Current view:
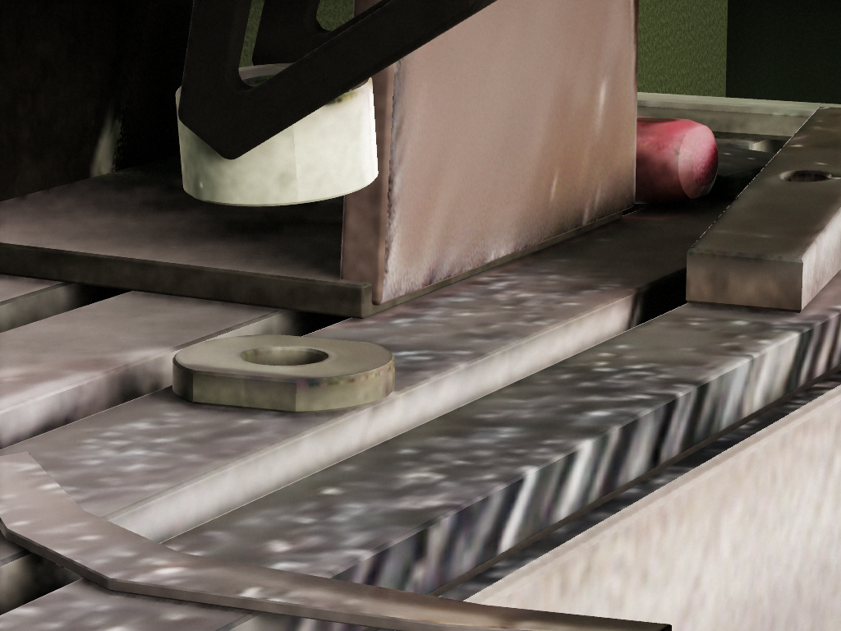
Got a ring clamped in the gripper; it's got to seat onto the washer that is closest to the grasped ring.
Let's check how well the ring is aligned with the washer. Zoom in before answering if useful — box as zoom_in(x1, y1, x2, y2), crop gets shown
zoom_in(90, 30, 450, 390)
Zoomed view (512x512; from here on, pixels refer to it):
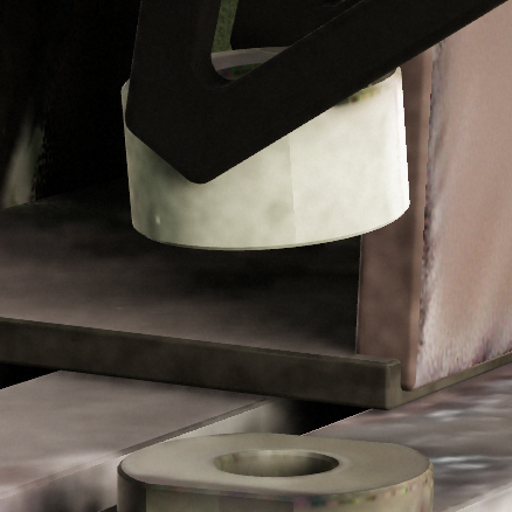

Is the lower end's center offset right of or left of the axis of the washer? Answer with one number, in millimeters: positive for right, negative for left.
-0.5

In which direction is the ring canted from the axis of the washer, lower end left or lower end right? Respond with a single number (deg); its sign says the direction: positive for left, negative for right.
-4

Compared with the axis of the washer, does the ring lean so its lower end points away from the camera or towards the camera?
Away

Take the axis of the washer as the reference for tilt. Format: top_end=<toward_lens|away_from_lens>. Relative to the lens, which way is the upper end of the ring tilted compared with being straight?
top_end=toward_lens

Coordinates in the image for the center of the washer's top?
[275, 463]

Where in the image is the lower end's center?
[271, 215]

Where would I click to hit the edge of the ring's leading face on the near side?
[272, 250]

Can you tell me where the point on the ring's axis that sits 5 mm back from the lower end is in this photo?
[268, 181]

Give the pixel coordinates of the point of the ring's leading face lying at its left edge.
[131, 225]

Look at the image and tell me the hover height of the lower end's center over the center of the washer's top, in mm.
36.7

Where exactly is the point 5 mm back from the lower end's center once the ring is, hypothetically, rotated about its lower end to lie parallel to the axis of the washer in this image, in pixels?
[271, 181]

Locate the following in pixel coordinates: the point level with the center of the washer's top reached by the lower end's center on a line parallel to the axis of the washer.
[272, 463]

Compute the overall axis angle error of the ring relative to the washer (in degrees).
6
